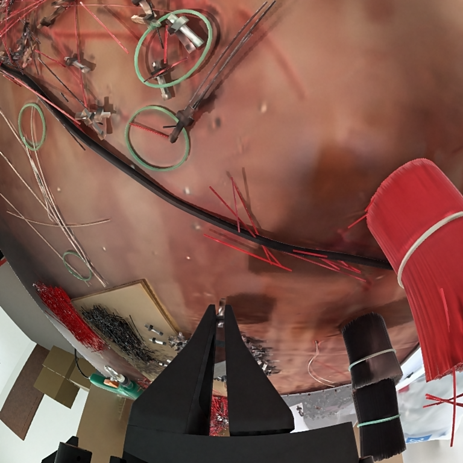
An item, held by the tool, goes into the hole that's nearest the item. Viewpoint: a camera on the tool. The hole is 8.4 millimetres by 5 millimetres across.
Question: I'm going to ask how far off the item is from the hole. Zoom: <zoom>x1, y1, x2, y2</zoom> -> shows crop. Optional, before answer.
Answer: <zoom>160, 270, 260, 370</zoom>
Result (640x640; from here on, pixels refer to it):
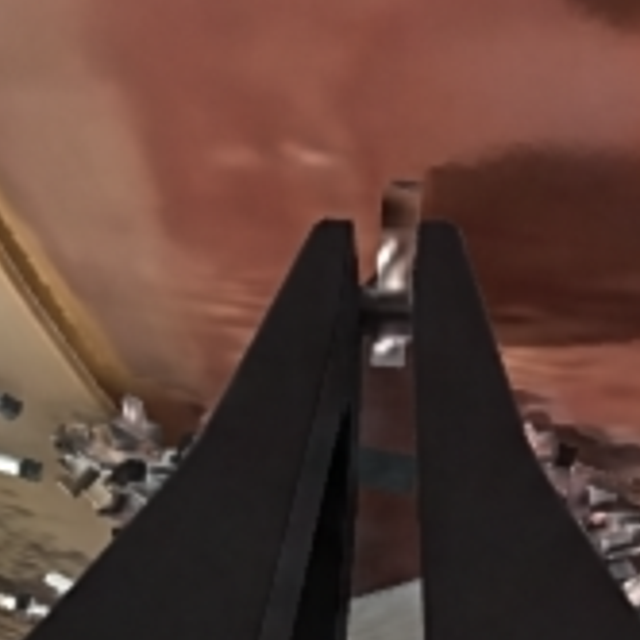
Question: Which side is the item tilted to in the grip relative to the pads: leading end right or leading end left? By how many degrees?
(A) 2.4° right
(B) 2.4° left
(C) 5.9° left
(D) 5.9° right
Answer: C
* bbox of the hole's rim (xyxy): [332, 442, 418, 496]
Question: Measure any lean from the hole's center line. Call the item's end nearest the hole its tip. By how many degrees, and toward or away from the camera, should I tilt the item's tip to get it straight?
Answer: 18.3 degrees, away from the camera.
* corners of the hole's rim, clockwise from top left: [341, 442], [418, 456], [410, 496], [332, 481]
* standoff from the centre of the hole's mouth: 23.0 mm
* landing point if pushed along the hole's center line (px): [373, 470]
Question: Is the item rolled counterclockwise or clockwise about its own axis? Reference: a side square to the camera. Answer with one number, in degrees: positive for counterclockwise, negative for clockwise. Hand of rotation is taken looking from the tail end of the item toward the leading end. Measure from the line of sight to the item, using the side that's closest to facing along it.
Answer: 0.9
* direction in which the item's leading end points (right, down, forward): [-0.09, 0.95, 0.29]
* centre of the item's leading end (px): [387, 361]
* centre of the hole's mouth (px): [375, 469]
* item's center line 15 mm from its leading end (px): [398, 234]
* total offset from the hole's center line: 0.2 mm
